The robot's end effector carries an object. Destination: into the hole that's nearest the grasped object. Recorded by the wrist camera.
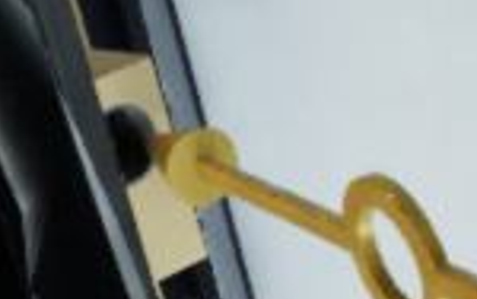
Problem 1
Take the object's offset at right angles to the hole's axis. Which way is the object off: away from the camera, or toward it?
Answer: away
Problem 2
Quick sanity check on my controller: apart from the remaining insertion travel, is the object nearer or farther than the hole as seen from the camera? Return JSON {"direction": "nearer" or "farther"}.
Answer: {"direction": "farther"}
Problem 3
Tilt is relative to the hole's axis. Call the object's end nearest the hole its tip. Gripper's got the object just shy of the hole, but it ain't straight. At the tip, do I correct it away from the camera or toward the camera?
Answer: Toward
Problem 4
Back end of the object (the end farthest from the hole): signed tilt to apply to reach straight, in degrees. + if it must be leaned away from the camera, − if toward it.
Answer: 8°
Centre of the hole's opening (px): [122, 146]
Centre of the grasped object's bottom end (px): [145, 139]
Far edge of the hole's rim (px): [154, 153]
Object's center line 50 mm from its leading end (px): [234, 181]
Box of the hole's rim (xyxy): [89, 108, 155, 184]
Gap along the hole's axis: 2.4 mm
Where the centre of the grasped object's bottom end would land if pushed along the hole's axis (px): [141, 138]
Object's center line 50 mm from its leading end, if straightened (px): [266, 164]
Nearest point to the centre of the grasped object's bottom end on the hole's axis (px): [127, 147]
